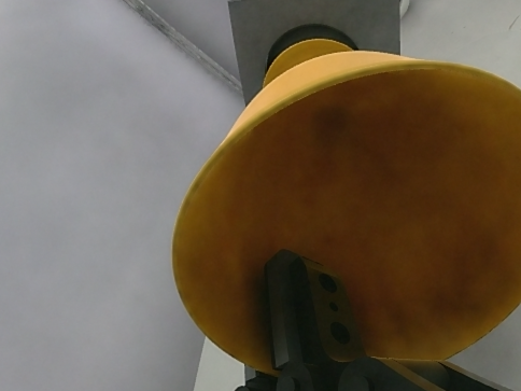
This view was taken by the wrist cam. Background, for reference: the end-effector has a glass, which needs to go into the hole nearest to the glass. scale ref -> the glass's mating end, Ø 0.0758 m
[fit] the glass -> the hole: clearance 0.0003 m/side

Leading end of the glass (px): x=319, y=95
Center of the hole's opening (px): x=314, y=73
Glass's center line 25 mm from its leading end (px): x=322, y=104
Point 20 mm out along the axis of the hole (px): x=313, y=82
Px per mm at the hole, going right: 1.3

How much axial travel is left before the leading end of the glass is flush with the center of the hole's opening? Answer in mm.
Unclear from this far: about 20 to 45 mm. A closer look would settle it.
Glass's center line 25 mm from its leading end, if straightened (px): x=318, y=112
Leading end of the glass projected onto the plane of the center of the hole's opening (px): x=319, y=78

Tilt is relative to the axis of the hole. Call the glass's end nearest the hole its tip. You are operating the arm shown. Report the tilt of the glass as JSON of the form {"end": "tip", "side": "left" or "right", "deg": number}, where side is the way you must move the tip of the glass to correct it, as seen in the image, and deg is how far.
{"end": "tip", "side": "right", "deg": 5}

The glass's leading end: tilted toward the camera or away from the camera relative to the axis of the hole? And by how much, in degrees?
11° away

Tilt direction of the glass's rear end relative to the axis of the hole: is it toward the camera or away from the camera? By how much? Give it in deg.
11° toward

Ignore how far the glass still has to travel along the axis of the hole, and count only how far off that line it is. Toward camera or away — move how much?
4.1 mm toward the camera.
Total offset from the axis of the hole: 5.7 mm
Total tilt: 12°
